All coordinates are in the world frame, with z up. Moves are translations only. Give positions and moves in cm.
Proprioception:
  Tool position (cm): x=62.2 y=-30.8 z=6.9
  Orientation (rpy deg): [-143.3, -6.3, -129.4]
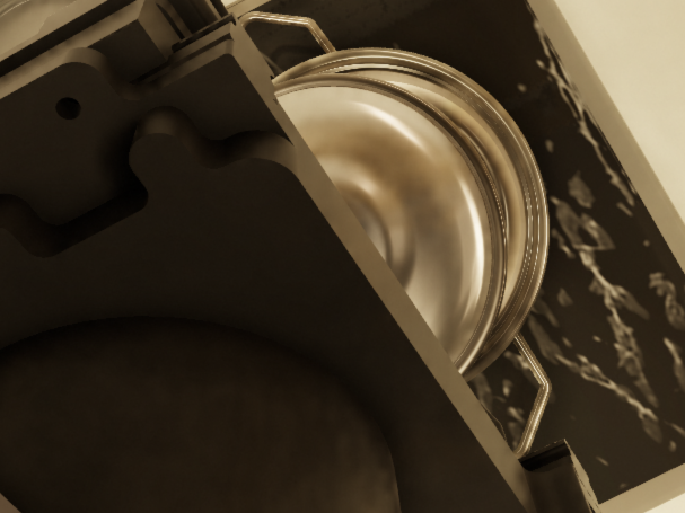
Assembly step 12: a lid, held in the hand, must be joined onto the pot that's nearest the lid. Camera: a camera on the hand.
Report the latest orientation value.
[-143.3, -6.3, -129.4]
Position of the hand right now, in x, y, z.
x=62.2 y=-30.8 z=6.9
